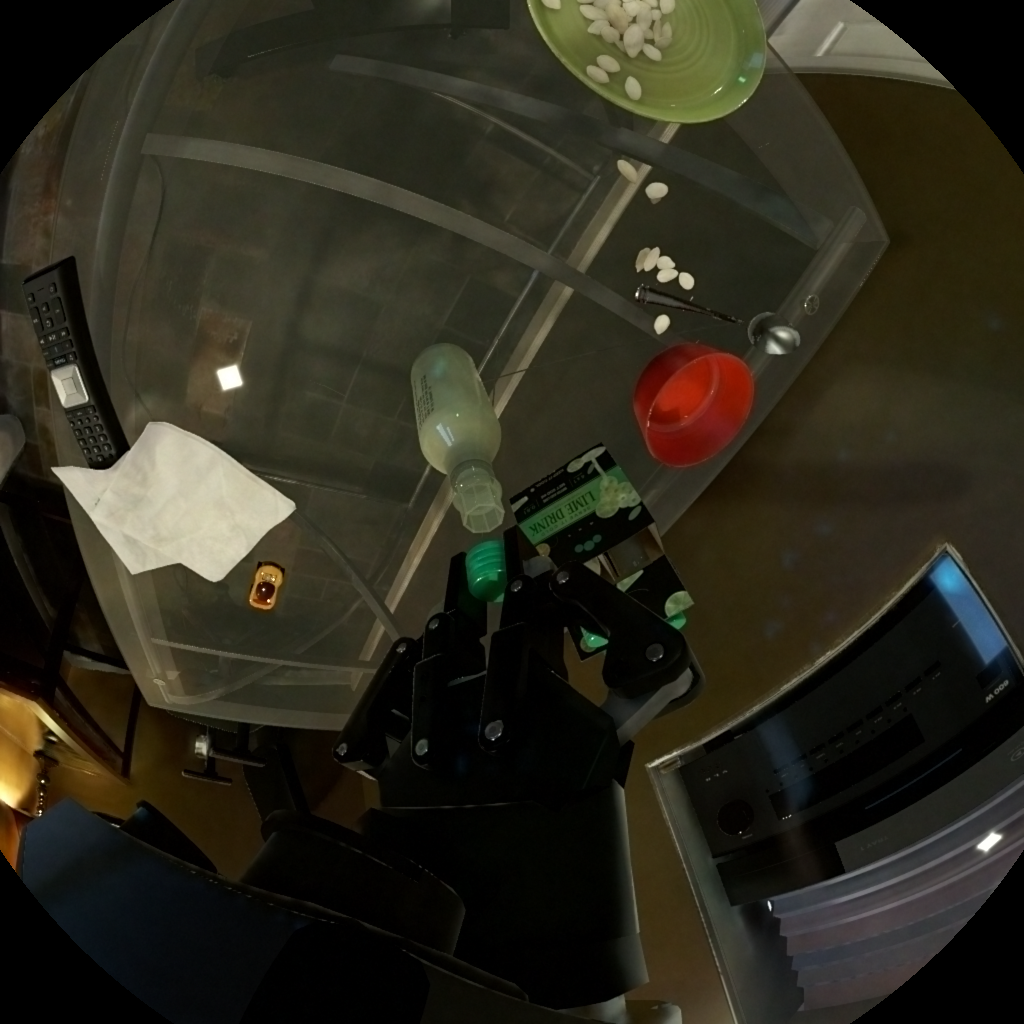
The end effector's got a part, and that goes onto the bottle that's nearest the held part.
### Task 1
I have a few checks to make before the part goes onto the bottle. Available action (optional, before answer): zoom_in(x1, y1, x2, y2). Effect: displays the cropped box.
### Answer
zoom_in(440, 460, 590, 610)
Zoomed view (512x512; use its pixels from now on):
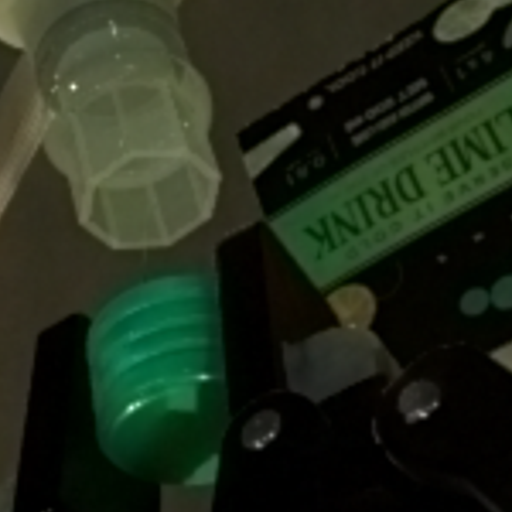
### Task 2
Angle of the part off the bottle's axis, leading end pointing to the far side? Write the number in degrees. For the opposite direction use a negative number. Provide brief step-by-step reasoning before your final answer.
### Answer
Leading end at (180, 332)
10 mm back along its center line: (189, 391)
If it were straight, that would be at (197, 389)
The difference has a component of 0.0 px to the far side
At about 4.39 px/mm, that's 0.0 / 4.39 = 0.0 mm
Its rear end leans asin(0.0 / 10) = 0° that way
Answer: 0
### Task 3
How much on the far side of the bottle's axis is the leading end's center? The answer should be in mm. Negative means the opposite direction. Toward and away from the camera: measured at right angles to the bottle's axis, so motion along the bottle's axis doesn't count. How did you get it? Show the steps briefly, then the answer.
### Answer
Leading end at (180, 332), bottle at (149, 200)
Gap along the axis ≈ 14.8 mm
Pushed straight on, it lands at (157, 253)
Its miss has a component of 52.8 px to the far side
Scale that way ≈ 4.8 px/mm
Offset = 52.8 / 4.8 = 11.0 mm
Answer: 11.0
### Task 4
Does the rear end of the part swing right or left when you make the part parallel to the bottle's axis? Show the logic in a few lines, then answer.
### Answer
Leading end at (180, 332)
10 mm back along its center line: (189, 391)
If it were straight, that would be at (197, 389)
The difference has a component of 7.5 px left
At about 7.59 px/mm, that's 7.5 / 7.59 = 1.0 mm
Its rear end leans asin(1.0 / 10) = 6° that way, so its leading end points right
Answer: right
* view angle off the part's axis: 52 degrees
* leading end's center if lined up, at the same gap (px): (172, 280)
